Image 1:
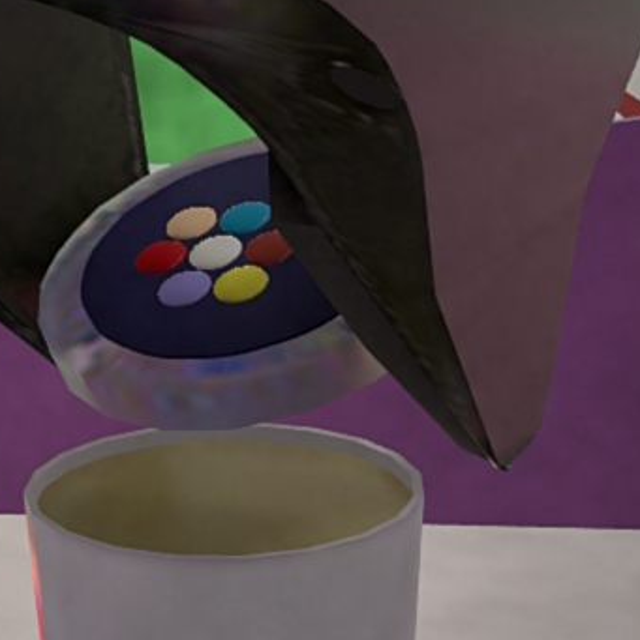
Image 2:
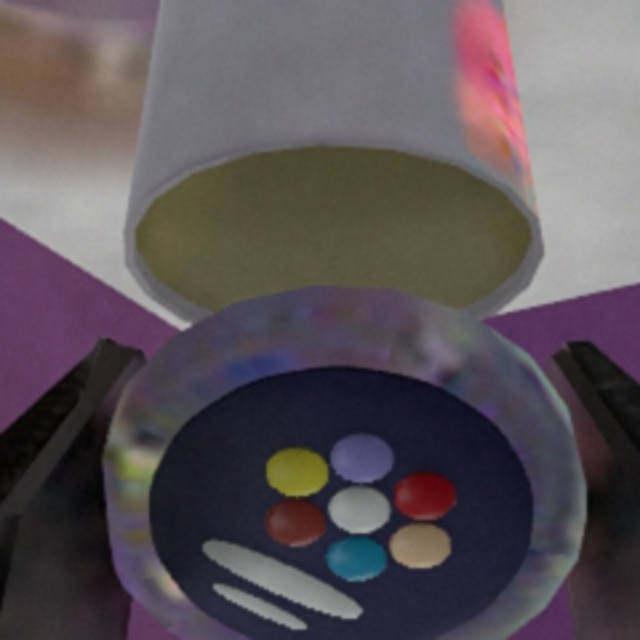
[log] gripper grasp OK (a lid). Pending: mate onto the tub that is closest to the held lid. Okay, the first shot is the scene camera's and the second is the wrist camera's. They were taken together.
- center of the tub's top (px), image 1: (221, 482)
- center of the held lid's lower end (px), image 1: (254, 285)
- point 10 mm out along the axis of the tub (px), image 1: (219, 396)
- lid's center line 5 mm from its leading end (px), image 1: (243, 250)
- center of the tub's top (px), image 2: (332, 259)
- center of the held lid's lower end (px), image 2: (340, 481)
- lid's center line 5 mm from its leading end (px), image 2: (340, 517)
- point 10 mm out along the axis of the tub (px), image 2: (332, 347)
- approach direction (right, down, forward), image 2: [0.01, -0.81, 0.59]
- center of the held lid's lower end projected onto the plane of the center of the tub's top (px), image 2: (338, 298)
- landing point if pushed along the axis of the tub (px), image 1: (258, 460)
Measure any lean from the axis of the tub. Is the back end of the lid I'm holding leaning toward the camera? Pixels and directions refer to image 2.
Yes.
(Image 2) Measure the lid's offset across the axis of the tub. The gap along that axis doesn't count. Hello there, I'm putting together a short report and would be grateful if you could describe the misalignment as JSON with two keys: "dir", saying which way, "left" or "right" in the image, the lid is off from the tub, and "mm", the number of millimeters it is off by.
{"dir": "right", "mm": 0.6}
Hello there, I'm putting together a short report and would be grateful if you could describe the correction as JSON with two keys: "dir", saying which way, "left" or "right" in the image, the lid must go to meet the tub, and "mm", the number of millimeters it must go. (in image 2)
{"dir": "left", "mm": 0.6}
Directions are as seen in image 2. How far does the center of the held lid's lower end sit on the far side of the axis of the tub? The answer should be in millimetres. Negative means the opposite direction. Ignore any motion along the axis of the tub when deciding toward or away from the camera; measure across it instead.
8.5
